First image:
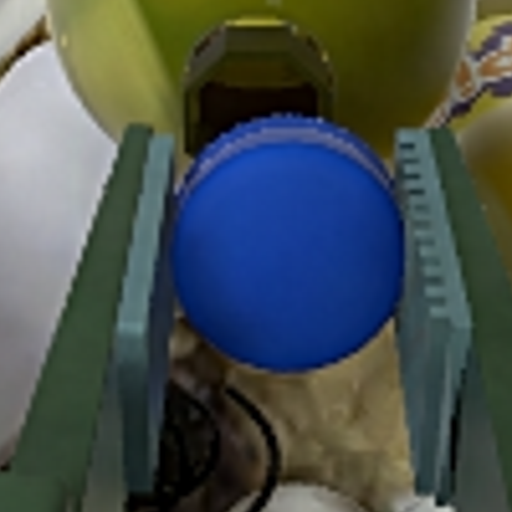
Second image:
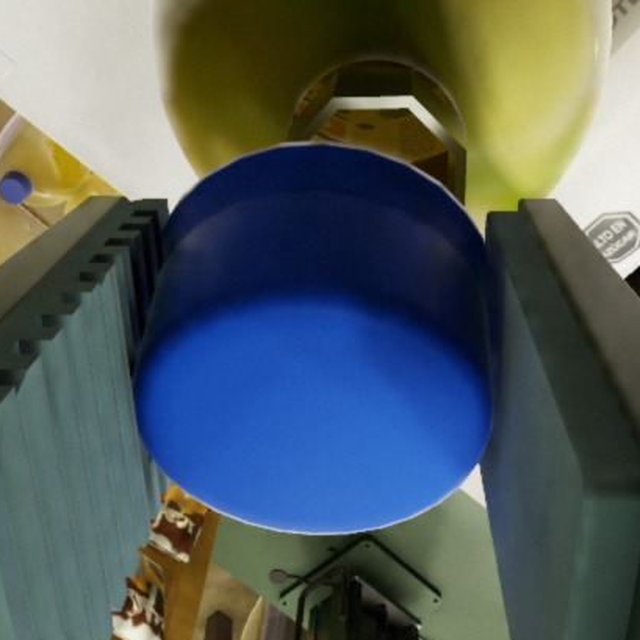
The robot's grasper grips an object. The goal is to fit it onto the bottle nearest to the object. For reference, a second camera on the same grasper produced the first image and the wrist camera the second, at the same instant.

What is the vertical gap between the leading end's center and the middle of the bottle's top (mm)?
35.7 mm
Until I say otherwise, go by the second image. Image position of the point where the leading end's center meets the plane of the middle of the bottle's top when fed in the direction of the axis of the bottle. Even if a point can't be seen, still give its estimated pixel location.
(340, 169)
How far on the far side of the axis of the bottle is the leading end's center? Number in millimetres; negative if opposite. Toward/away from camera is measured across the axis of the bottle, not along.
-2.3
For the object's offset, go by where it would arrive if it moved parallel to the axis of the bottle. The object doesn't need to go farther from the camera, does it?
Yes, it does.
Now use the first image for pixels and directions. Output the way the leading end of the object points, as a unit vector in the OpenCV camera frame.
[0.02, -0.04, 1.00]
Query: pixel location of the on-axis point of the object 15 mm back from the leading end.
(289, 256)
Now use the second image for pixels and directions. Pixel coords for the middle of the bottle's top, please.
(373, 190)
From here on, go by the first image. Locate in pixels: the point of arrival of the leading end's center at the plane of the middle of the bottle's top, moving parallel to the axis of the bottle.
(284, 138)
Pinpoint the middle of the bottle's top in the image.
(258, 122)
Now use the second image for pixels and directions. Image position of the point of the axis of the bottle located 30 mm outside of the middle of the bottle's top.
(368, 291)
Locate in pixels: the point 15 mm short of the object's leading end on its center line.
(314, 406)
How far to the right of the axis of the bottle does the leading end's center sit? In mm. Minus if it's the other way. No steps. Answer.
-4.4
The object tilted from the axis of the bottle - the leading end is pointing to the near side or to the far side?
near side
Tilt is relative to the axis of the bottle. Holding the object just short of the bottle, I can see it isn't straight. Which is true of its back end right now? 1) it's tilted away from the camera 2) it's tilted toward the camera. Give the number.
1
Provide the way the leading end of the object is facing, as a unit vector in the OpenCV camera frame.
[0.02, -0.73, 0.69]
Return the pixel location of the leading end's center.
(323, 291)
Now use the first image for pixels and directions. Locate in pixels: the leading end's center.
(287, 231)
